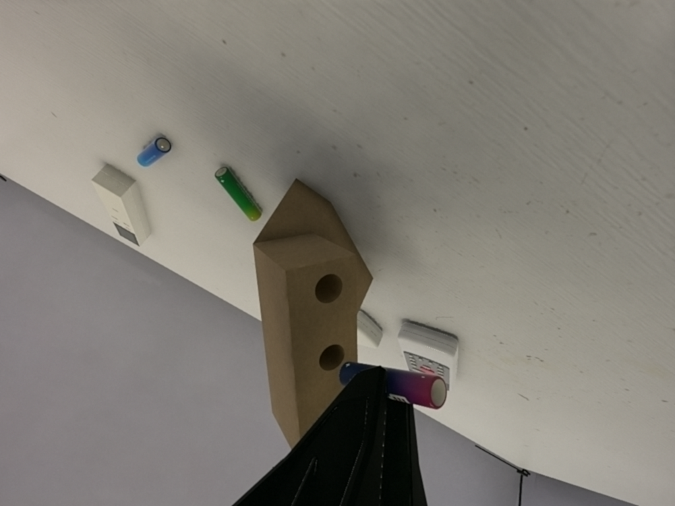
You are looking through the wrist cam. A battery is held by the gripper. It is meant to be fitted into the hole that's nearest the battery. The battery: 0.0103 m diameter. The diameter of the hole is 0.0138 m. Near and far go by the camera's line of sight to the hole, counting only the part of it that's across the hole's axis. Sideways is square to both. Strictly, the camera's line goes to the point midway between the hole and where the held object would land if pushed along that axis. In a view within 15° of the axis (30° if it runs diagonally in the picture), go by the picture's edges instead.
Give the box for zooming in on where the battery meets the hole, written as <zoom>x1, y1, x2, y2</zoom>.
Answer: <zoom>290, 320, 460, 490</zoom>
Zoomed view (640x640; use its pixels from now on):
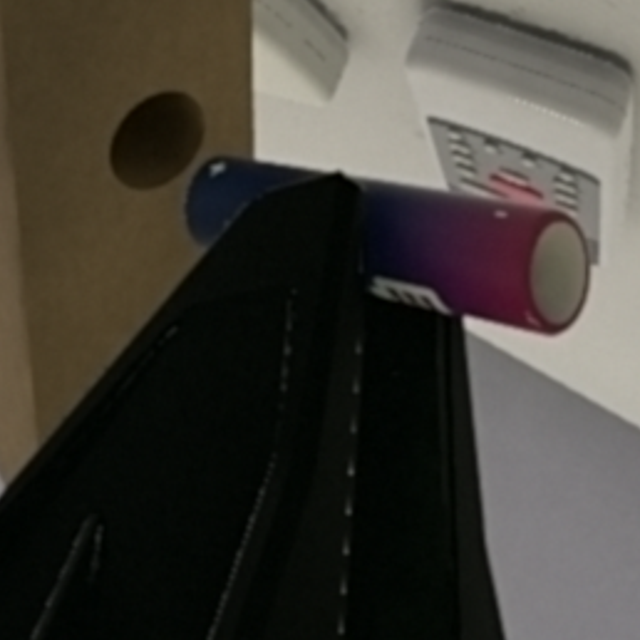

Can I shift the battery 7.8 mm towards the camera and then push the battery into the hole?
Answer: Not yet. That move goes the wrong way. Tilt the battery's back end 23° left and 10° away from the camera, pivoting on its leading end. Shift the battery 7.8 mm away from the camera. Then guide it straight in.
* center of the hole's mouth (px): (158, 140)
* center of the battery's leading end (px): (209, 201)
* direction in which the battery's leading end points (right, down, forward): [-0.64, 0.13, 0.75]
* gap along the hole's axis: 20.8 mm
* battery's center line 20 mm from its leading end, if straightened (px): (314, 315)
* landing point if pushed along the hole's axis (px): (123, 108)
